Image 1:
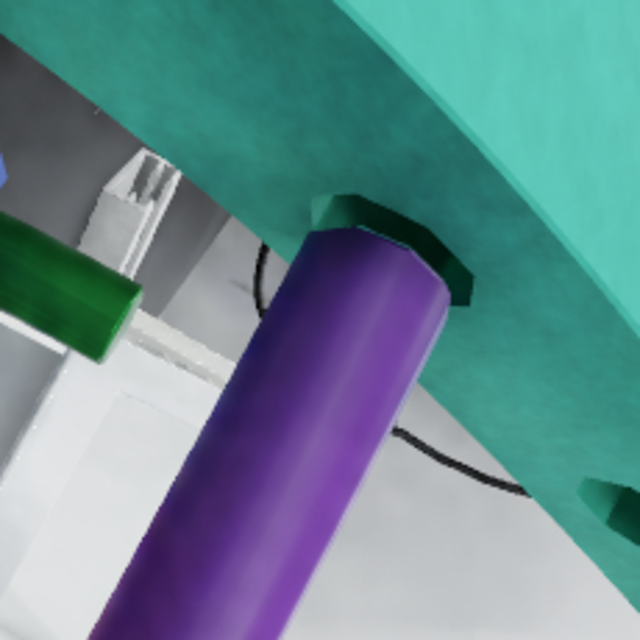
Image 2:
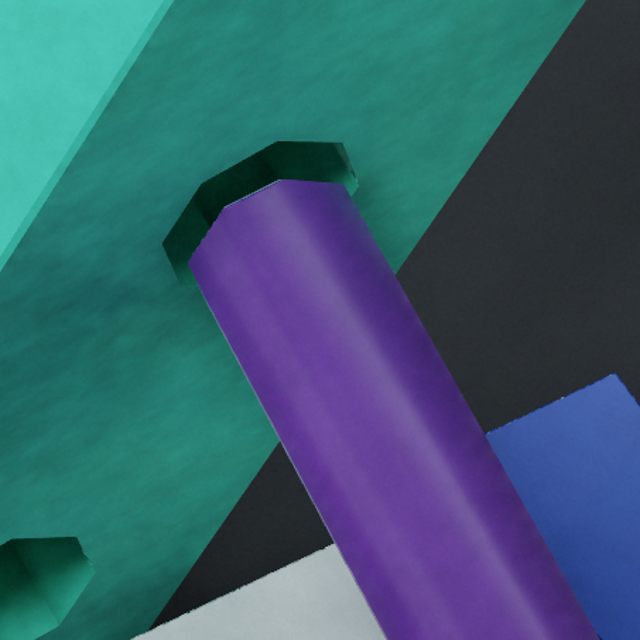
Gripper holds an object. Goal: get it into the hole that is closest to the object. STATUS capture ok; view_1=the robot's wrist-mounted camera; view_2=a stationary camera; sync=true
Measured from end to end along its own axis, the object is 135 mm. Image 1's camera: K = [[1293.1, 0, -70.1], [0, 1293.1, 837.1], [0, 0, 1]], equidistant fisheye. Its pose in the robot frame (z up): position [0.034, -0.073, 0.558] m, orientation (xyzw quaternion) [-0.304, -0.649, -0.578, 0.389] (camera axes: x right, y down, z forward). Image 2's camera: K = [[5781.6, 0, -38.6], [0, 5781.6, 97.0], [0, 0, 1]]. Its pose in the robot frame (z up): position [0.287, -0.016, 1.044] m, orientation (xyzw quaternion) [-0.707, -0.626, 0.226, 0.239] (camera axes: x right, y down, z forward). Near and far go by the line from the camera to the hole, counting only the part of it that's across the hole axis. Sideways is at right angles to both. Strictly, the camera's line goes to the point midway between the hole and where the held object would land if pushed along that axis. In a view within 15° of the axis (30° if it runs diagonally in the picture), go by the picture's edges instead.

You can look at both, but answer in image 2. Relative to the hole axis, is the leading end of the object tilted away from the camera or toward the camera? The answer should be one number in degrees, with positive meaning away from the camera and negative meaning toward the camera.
3
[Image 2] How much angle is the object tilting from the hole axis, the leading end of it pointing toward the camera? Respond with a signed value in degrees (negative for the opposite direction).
-3
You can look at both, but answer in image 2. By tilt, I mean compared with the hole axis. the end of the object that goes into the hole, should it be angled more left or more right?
left
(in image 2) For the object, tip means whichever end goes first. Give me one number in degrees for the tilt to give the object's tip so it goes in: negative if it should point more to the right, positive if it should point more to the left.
+3°
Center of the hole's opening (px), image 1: (391, 251)
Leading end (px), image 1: (383, 266)
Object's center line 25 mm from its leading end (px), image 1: (293, 439)
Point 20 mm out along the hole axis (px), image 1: (314, 385)
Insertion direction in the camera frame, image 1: [0.50, -0.85, -0.16]
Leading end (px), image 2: (268, 231)
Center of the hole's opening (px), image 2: (261, 214)
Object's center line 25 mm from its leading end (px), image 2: (365, 409)
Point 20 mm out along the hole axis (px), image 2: (349, 355)
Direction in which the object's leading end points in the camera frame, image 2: [-0.36, -0.70, 0.61]
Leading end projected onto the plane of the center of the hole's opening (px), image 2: (257, 215)
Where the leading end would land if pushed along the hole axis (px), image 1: (392, 250)
